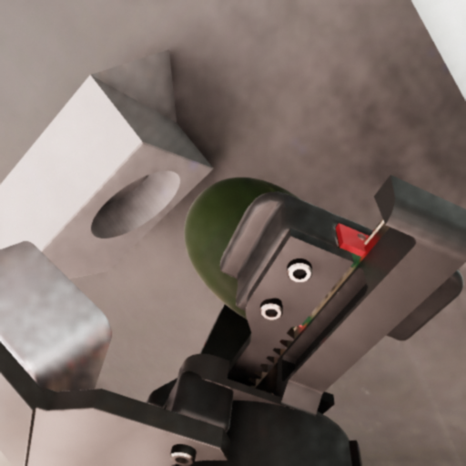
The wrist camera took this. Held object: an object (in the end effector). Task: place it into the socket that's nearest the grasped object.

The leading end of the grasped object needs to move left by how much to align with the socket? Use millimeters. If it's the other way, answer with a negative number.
29.2
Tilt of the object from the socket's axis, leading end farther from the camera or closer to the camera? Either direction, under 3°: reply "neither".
neither
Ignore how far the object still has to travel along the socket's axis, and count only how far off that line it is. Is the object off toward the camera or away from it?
toward
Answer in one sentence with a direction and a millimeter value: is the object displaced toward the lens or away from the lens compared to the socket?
It is displaced 28.8 mm toward the lens.
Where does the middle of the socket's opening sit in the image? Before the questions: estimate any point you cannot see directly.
(138, 206)
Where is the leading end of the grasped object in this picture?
(198, 199)
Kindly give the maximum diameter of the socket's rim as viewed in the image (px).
103
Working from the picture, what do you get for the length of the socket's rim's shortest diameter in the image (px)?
41
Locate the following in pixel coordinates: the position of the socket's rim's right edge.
(179, 176)
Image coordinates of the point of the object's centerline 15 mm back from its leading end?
(219, 216)
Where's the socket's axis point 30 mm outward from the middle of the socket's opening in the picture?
(166, 244)
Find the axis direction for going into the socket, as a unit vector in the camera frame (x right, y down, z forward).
[-0.61, -0.77, 0.19]
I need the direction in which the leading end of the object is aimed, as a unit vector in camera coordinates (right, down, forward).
[-0.77, -0.62, 0.15]
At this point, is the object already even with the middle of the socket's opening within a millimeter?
no
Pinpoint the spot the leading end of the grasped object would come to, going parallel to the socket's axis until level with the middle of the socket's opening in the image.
(166, 159)
